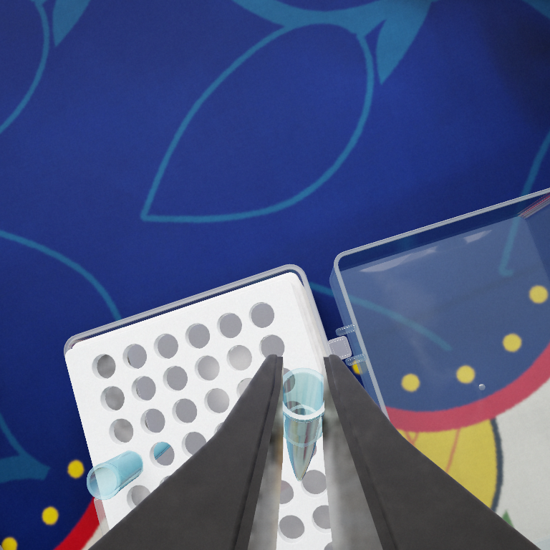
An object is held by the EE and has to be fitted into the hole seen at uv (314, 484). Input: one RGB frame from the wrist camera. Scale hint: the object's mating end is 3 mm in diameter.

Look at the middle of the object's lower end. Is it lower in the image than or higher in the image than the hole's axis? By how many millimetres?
Higher, 3.1 mm
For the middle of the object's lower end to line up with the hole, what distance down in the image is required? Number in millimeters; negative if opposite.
3.1
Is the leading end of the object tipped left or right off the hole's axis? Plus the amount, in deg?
Left, 5 degrees
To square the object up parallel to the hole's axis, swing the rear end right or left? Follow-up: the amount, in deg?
Left, 5 degrees
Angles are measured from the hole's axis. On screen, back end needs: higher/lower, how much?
Lower, 25°
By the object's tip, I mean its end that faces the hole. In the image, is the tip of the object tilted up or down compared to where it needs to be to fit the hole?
down
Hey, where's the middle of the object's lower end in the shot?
[299, 478]
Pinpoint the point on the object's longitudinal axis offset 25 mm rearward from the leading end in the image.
[300, 457]
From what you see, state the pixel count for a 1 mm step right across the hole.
3.4
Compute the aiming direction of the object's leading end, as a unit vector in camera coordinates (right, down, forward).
[0.03, 0.52, 0.85]
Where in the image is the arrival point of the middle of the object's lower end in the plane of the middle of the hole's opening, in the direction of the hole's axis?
[301, 472]
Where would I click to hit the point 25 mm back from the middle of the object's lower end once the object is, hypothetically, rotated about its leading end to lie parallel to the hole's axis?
[291, 505]
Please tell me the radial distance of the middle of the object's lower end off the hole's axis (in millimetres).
5.0 mm
